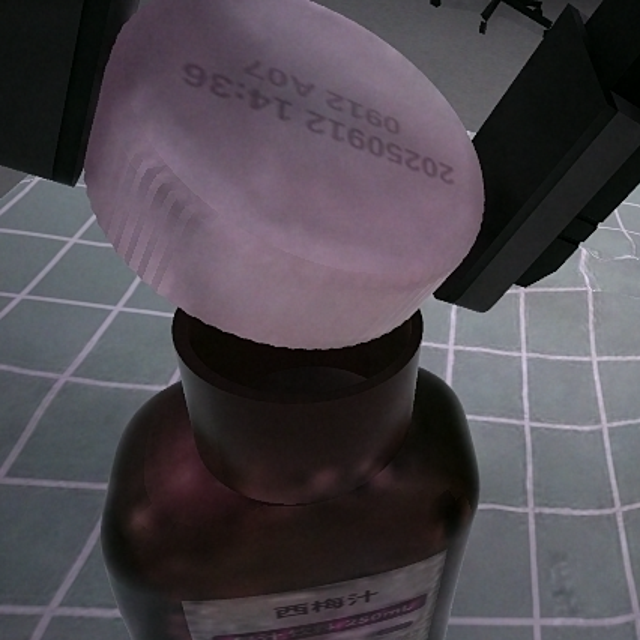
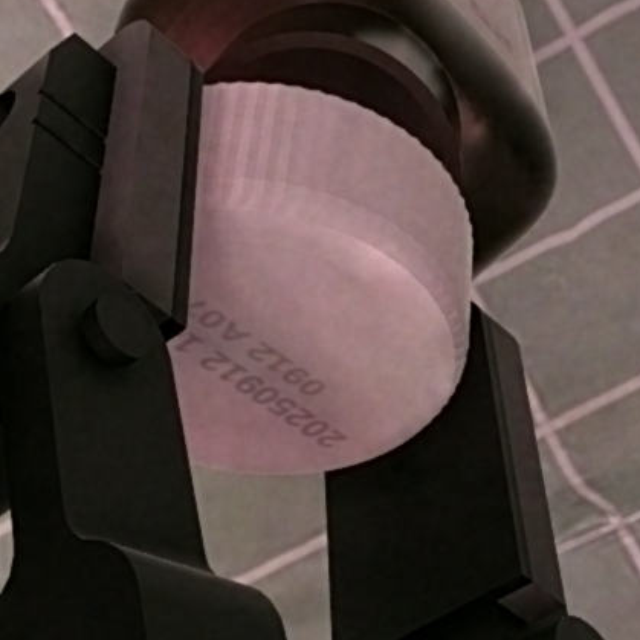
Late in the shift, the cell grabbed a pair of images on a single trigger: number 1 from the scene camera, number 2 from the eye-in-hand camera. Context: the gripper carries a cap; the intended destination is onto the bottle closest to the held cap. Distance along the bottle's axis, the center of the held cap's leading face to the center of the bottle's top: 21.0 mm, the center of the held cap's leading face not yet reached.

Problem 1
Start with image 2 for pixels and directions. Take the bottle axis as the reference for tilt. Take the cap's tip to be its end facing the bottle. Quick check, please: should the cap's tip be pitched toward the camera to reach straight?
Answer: No
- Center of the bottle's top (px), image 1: [306, 318]
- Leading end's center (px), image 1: [288, 203]
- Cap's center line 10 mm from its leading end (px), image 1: [316, 154]
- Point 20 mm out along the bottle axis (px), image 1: [303, 203]
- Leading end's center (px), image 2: [266, 237]
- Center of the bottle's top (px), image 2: [311, 181]
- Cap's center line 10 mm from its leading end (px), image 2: [255, 311]
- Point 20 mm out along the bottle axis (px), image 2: [293, 235]
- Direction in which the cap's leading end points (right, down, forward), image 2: [0.09, -0.73, 0.68]
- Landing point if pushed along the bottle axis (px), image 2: [288, 181]
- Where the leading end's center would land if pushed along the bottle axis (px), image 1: [293, 327]
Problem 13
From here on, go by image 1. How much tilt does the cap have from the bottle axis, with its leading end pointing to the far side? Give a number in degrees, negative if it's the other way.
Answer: 20
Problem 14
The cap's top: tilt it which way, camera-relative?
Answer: Away from the camera.
